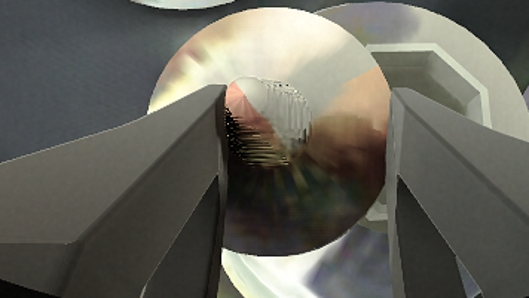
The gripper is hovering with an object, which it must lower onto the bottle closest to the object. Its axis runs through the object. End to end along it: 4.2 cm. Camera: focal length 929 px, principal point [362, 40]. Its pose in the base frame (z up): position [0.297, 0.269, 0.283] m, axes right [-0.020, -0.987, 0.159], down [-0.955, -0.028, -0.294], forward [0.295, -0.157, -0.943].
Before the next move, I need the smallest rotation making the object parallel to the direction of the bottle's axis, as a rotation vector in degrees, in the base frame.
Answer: [10, 4, 0]
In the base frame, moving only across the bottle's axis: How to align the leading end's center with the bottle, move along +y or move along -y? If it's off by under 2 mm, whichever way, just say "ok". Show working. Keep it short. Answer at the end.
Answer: Move right ≈ 22.3 mm, along [-0.02, -1.00, 0.00]
Move toward the bottom of the picture ≈ -4.0 mm, along [-1.00, 0.02, 0.00]
y: 22.3 × -1.0 + -4.0 × 0.02 = -22.4 mm
Final answer: -y
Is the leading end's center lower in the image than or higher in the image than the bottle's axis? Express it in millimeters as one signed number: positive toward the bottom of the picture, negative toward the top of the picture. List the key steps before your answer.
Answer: Leading end at [279, 139], bottle at [408, 125]
Gap along the axis ≈ 4.8 mm
Pushed straight on, it lands at [277, 144]
Its miss has a component of 23.3 px toward the bottom of the picture
Scale that way ≈ 5.83 px/mm
Offset = 23.3 / 5.83 = 4.0 mm
Final answer: 4.0
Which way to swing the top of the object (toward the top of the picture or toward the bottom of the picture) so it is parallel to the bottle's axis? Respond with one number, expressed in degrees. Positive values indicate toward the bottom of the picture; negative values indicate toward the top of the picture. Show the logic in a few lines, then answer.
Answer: Leading end at [279, 139]
30 mm back along its center line: [256, 109]
If it were straight, that would be at [296, 94]
The difference has a component of 15.6 px toward the bottom of the picture
At about 7.47 px/mm, that's 15.6 / 7.47 = 2.1 mm
Its top leans asin(2.1 / 30) = 4° that way, so its leading end points toward the top of the picture
Final answer: -4
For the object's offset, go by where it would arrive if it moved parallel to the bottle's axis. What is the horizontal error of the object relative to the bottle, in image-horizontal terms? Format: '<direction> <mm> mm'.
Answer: left 22.3 mm
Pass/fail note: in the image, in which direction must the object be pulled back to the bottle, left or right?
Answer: Right
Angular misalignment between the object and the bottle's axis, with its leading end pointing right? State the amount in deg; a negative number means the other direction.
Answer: 10
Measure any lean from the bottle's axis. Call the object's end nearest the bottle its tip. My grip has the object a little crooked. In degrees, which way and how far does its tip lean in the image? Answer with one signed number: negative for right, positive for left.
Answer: -10°
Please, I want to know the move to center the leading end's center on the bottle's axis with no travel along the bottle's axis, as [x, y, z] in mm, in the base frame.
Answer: [3.5, -22.4, 0.0]
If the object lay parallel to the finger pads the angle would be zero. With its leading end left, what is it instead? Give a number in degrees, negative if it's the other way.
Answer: -5
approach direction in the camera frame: [-0.16, 0.29, 0.94]
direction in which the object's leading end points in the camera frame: [0.01, 0.23, 0.97]
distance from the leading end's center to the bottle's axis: 22.7 mm
